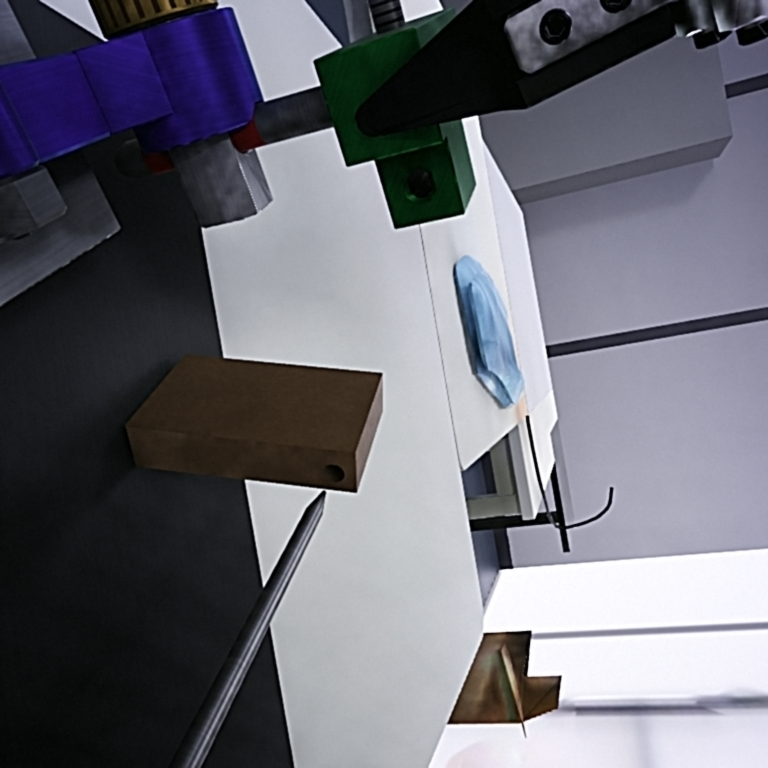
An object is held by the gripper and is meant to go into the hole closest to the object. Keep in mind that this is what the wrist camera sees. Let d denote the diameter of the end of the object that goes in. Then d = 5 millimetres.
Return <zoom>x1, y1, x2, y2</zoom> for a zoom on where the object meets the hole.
<zoom>250, 430, 400, 580</zoom>
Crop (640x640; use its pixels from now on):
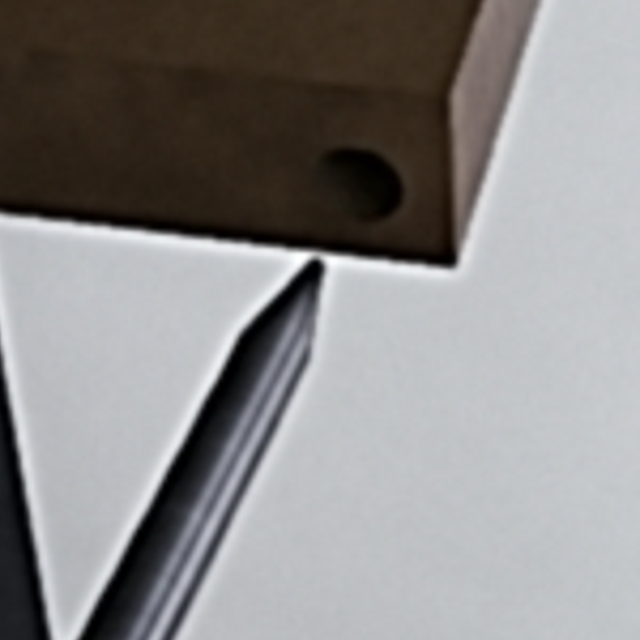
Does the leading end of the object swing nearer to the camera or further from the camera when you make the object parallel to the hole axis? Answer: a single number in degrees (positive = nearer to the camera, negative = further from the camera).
9
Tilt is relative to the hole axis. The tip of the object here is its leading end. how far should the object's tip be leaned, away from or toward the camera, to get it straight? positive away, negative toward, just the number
-9°
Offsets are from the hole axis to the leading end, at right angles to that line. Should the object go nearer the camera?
Yes
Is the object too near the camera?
No
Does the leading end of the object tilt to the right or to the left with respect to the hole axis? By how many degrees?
4° right
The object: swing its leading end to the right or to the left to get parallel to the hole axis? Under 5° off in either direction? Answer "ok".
ok
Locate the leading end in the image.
(318, 262)
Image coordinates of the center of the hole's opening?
(356, 185)
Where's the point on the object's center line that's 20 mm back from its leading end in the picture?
(234, 427)
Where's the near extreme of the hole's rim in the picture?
(369, 151)
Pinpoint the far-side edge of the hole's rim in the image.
(344, 218)
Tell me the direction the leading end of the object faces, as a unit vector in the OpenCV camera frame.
[0.18, -0.38, 0.91]
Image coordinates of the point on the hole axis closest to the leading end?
(339, 231)
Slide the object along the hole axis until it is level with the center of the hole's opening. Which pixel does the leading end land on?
(335, 216)
